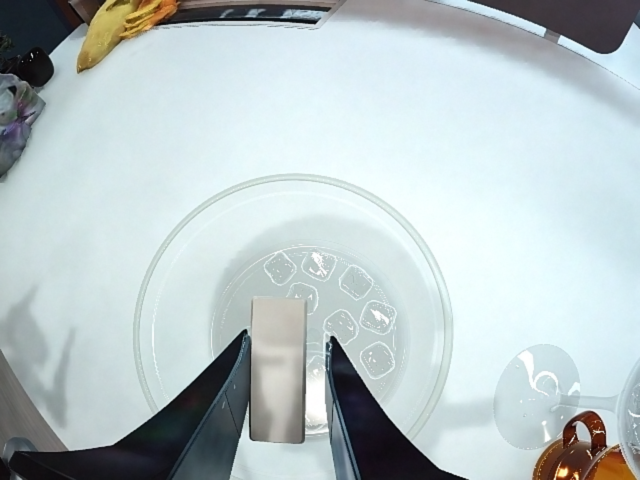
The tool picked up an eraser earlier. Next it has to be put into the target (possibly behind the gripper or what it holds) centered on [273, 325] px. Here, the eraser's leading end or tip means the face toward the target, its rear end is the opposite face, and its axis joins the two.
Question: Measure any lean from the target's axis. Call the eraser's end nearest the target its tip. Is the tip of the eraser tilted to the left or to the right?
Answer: The tip is tilted to the left.
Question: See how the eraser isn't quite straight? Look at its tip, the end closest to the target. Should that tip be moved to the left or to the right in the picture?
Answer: Right
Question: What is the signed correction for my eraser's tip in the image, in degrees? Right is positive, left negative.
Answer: 8°
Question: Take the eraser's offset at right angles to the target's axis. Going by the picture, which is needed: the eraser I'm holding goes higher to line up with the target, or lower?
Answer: higher
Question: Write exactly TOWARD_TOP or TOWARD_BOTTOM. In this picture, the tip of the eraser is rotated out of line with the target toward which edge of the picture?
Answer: TOWARD_TOP
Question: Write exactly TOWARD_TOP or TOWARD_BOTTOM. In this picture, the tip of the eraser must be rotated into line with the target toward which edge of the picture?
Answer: TOWARD_BOTTOM
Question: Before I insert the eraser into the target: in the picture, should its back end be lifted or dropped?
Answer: Lifted
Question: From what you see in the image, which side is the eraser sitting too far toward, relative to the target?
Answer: The right
